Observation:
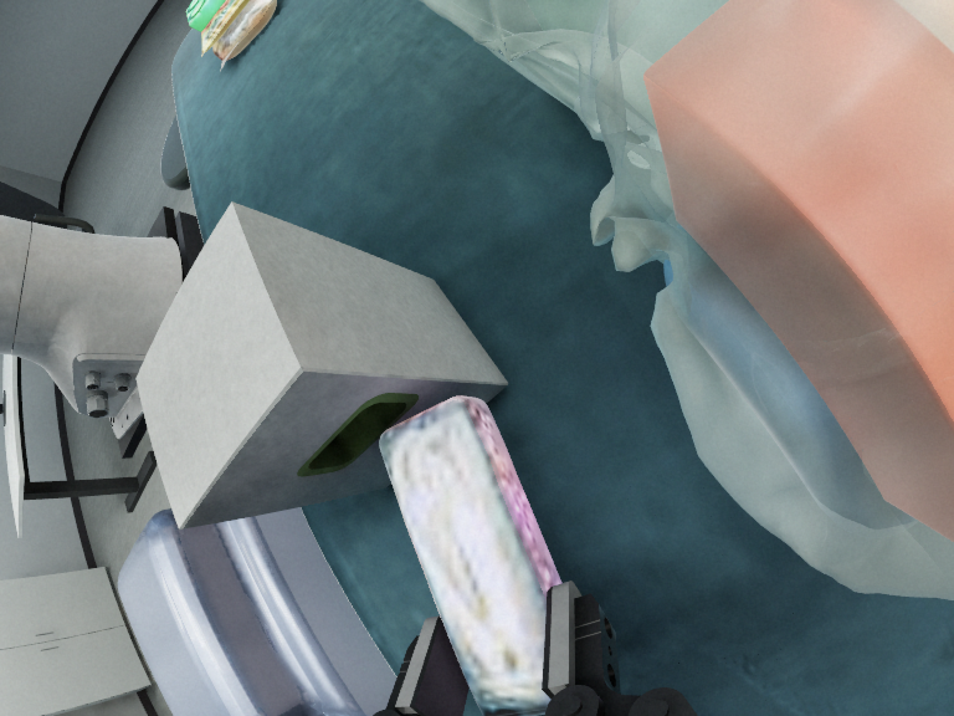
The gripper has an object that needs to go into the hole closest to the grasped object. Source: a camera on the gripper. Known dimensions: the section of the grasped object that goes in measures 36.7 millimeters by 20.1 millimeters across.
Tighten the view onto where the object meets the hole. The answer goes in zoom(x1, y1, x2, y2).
zoom(180, 126, 770, 716)
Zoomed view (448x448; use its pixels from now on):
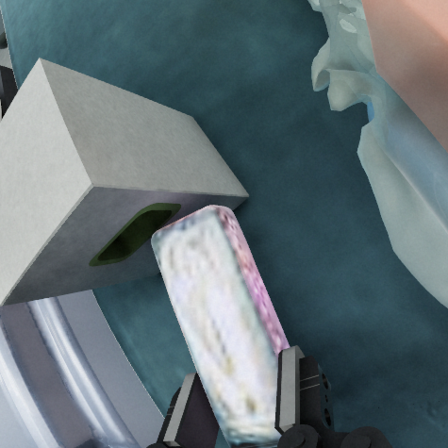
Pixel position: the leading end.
(188, 218)
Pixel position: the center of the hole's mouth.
(134, 236)
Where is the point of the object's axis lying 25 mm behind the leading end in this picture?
(209, 274)
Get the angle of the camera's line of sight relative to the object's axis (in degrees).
78
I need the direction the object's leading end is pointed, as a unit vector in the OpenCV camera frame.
[-0.36, -0.89, 0.28]
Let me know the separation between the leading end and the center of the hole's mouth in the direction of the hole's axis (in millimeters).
5.4
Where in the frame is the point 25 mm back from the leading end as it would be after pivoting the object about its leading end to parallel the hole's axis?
(220, 267)
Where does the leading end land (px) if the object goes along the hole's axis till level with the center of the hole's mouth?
(182, 208)
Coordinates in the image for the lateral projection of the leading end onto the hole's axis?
(139, 247)
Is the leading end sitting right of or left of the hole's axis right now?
Right
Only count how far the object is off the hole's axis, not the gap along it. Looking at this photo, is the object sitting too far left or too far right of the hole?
It's sitting too far right.
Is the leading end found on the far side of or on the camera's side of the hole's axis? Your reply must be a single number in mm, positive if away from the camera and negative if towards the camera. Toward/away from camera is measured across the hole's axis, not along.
-0.2
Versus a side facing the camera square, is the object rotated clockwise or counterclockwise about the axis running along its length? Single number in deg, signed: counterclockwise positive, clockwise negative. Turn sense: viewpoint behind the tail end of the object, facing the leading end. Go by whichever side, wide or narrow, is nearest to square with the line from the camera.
25
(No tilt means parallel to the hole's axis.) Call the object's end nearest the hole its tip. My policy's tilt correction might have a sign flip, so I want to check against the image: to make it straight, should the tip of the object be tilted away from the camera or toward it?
The tip should be tilted away from the camera.
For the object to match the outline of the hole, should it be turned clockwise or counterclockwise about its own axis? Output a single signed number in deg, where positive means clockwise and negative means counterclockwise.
-7
